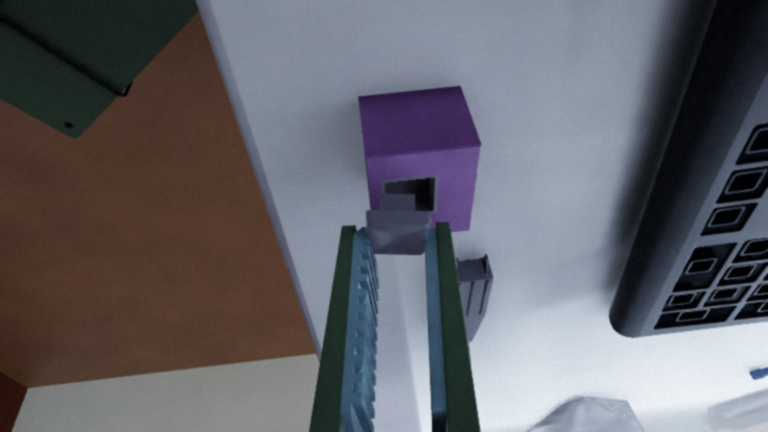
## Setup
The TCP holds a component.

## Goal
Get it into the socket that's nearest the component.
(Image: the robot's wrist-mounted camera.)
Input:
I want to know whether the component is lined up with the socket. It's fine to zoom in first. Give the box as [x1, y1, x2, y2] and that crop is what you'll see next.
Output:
[300, 120, 460, 280]
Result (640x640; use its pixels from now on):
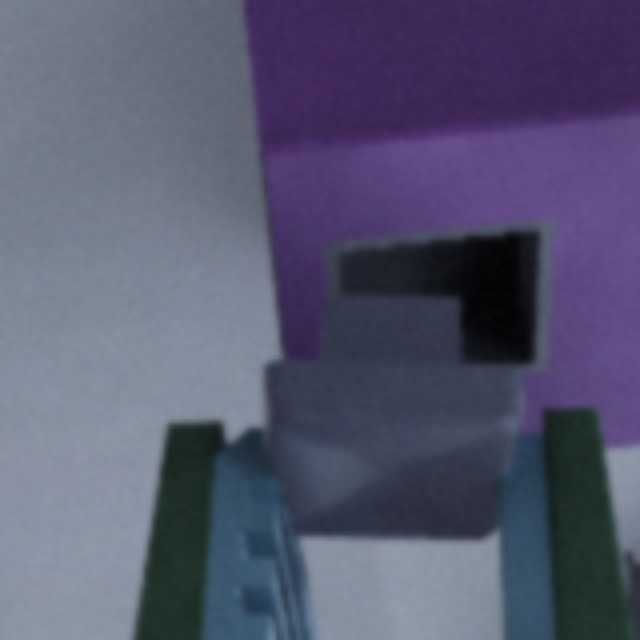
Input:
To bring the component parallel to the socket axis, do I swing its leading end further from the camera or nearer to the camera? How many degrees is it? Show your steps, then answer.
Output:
If it were straight, the component would be seen about 48° from end-on
It's seen about 57° from end-on
Its rear end leans 57 - 48 = 9° further from the camera, so its leading end points nearer to the camera
Answer: Further, 9°
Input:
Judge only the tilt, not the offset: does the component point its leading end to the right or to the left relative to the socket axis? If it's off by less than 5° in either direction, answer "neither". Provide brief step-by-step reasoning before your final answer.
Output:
Leading end at [388, 332]
10 mm back along its center line: [389, 466]
If it were straight, that would be at [407, 450]
The difference has a component of 21.3 px to the left
At about 15.93 px/mm, that's 21.3 / 15.93 = 1.3 mm
Its rear end leans asin(1.3 / 10) = 7° that way, so its leading end points to the right
Answer: Right
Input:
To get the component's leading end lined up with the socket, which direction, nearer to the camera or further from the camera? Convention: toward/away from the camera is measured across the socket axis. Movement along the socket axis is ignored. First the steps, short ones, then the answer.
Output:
Leading end at [388, 332], socket at [440, 309]
Gap along the axis ≈ 5.5 mm
Pushed straight in, it lands at [378, 272]
Its miss has a component of 46.9 px nearer to the camera
Scale that way ≈ 9.93 px/mm
Offset = 46.9 / 9.93 = 4.7 mm
Answer: Further
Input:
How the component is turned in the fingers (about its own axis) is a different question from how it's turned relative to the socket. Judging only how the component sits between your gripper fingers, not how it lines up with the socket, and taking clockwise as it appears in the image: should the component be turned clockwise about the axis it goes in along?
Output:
No
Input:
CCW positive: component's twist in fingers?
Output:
-7°
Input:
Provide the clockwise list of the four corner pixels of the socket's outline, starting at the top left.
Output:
[338, 251], [540, 229], [534, 362], [348, 383]
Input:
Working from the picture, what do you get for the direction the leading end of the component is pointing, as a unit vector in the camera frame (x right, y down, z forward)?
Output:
[0.01, -0.86, 0.52]
